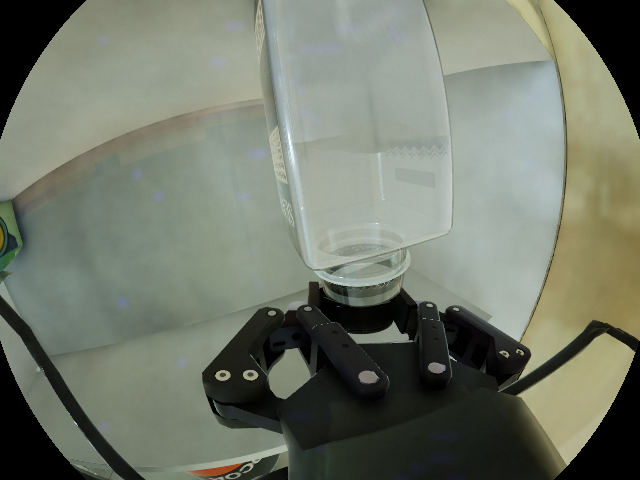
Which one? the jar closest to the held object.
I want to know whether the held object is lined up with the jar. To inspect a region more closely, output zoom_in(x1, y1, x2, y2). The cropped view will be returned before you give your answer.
zoom_in(270, 230, 420, 380)
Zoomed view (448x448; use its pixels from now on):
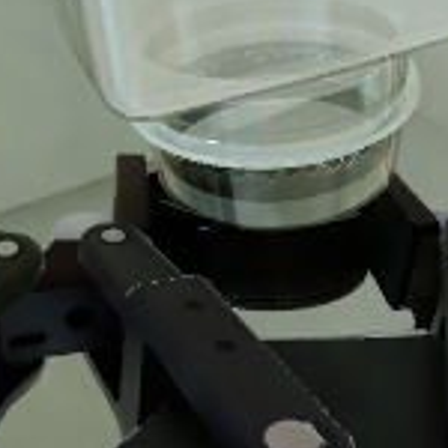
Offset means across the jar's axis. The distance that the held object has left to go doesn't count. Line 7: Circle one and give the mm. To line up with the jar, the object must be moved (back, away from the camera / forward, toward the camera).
Forward, toward the camera, 14.0 mm
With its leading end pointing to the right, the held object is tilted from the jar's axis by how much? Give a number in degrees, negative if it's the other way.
8
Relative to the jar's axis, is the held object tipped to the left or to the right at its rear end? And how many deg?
Left, 8°
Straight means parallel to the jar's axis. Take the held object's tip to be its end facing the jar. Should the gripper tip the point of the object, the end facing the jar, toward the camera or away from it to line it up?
Toward the camera
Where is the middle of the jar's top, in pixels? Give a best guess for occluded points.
[277, 154]
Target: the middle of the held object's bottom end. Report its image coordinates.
[260, 186]
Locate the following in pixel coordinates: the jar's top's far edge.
[272, 96]
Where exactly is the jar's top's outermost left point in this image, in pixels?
[157, 162]
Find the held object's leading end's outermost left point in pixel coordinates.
[143, 177]
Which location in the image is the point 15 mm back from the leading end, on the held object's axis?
[254, 246]
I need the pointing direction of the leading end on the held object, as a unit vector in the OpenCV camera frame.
[0.05, -1.00, -0.06]
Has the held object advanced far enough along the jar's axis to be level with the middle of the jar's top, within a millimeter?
No
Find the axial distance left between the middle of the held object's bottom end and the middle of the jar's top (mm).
17.8 mm
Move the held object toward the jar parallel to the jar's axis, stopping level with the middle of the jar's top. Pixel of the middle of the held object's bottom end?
[255, 120]
